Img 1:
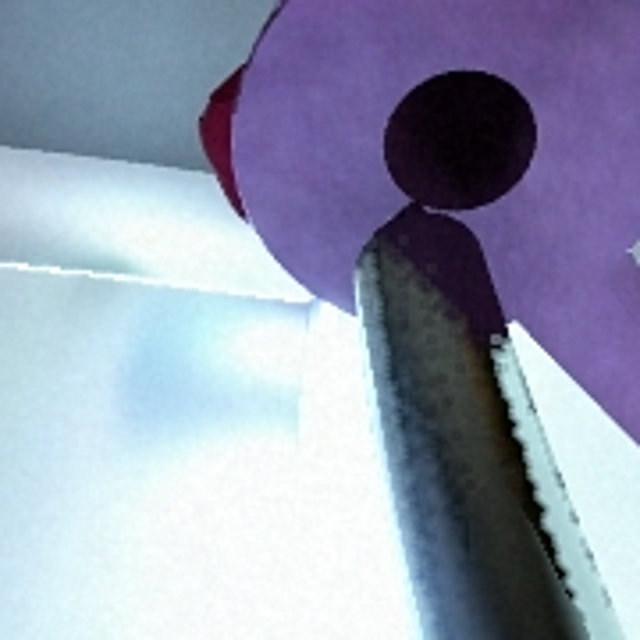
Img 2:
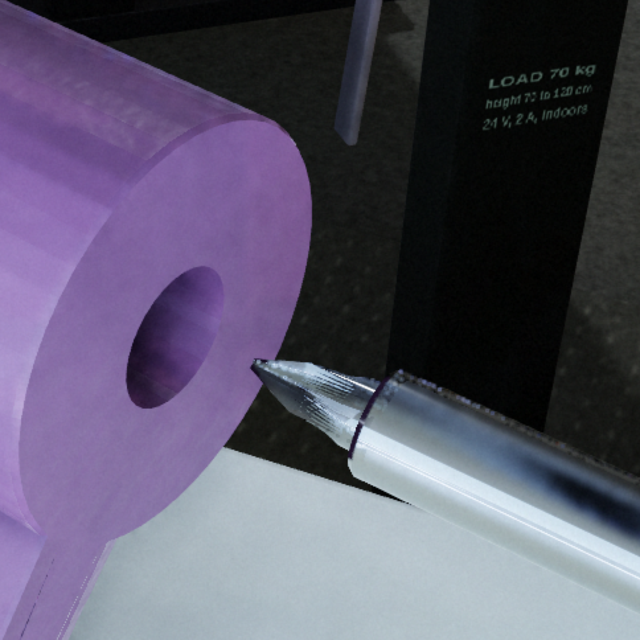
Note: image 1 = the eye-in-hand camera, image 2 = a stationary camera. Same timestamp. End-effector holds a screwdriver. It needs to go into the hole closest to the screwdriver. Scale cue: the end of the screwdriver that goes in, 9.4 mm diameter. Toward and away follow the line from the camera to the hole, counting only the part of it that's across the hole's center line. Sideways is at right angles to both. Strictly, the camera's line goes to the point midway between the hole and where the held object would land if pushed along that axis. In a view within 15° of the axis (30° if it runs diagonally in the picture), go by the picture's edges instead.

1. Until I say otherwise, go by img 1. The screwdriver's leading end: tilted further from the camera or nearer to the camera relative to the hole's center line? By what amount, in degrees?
further, 6.1°
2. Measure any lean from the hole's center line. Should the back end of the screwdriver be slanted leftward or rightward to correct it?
It should be slanted leftward.
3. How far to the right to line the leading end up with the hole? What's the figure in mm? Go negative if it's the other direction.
4.2
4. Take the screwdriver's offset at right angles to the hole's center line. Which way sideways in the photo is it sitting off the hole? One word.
left
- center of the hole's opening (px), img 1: (460, 142)
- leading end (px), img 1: (407, 209)
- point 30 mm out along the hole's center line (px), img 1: (464, 353)
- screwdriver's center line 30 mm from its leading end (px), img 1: (453, 425)
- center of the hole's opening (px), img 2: (176, 338)
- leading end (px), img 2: (253, 363)
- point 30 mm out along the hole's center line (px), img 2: (474, 496)
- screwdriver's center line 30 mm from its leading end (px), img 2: (593, 523)
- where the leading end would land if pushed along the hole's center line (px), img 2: (162, 315)
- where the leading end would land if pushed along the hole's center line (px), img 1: (412, 154)
